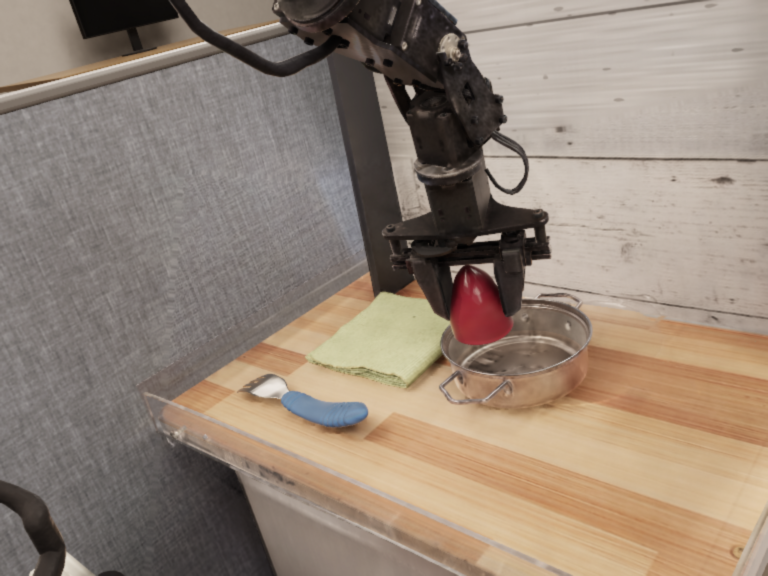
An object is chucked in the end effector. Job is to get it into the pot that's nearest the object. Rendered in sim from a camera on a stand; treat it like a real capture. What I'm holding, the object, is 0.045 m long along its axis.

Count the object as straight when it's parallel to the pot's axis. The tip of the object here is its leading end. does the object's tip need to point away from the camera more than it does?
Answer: no

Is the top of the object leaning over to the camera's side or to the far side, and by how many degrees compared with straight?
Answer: To the camera's side, 5 degrees.

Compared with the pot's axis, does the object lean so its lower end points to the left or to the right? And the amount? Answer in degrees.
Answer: 1° right

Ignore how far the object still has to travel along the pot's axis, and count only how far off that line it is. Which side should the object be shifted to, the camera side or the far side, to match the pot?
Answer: The camera side, 9.8 mm.

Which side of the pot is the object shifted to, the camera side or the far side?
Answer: The far side, 9.8 mm.

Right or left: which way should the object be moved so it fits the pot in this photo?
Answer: right

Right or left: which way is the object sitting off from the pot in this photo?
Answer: left

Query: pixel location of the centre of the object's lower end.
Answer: [482, 327]

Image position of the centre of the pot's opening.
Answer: [513, 333]

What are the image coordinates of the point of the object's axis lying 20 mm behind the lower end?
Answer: [477, 302]

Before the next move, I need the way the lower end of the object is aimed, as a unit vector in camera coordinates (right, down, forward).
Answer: [0.23, 0.85, 0.47]

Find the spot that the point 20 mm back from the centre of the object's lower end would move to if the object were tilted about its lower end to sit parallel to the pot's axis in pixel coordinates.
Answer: [478, 301]

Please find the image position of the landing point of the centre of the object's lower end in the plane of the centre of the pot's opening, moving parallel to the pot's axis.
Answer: [483, 330]
